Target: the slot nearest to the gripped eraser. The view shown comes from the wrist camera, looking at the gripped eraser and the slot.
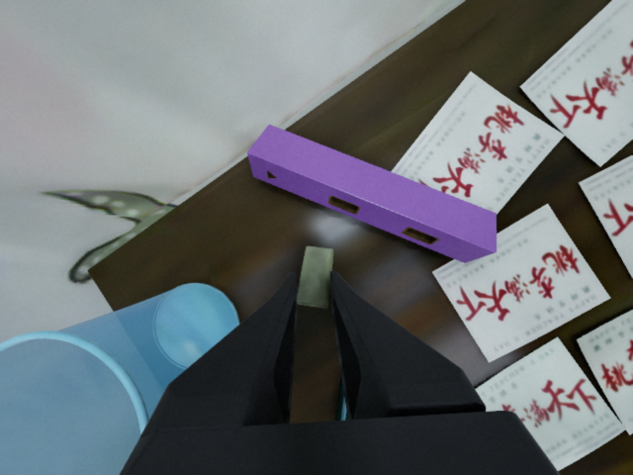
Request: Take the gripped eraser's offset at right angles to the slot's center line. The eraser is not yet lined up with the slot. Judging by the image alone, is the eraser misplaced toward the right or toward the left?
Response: Toward the left
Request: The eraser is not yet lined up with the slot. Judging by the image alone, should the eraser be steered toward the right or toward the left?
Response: Toward the right
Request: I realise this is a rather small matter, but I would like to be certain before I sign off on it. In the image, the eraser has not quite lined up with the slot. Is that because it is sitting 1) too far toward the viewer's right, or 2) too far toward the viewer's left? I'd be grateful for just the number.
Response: 2
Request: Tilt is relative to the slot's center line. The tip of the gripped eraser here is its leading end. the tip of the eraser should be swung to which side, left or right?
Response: right
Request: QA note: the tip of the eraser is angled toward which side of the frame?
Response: Left
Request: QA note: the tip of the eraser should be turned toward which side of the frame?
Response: Right
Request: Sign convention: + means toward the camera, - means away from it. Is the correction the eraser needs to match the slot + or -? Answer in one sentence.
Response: The correction is +.
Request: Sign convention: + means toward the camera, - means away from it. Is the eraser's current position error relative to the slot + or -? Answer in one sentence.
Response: The error is -.
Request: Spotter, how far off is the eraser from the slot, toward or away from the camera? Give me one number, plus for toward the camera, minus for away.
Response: -4 mm
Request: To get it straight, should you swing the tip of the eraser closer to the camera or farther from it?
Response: closer
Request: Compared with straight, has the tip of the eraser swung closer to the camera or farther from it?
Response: farther
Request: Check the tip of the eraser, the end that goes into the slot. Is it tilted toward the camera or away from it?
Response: Away from it
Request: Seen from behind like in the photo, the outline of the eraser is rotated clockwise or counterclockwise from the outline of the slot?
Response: counterclockwise
